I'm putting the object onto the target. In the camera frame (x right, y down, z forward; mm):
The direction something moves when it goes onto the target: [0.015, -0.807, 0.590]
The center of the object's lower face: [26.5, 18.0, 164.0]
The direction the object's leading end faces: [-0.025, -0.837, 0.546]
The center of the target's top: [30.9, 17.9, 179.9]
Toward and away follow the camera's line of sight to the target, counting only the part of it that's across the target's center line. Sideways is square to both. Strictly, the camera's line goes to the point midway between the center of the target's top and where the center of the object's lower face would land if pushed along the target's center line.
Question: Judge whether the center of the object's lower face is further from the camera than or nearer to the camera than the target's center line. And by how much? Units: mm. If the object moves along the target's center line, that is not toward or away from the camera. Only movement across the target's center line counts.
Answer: 13 mm nearer

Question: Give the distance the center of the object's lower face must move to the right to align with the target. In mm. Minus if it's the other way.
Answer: 2

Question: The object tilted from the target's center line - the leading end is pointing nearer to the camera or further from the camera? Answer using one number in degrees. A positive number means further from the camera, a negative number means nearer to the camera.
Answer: -3

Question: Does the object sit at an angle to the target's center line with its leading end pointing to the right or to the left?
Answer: Left
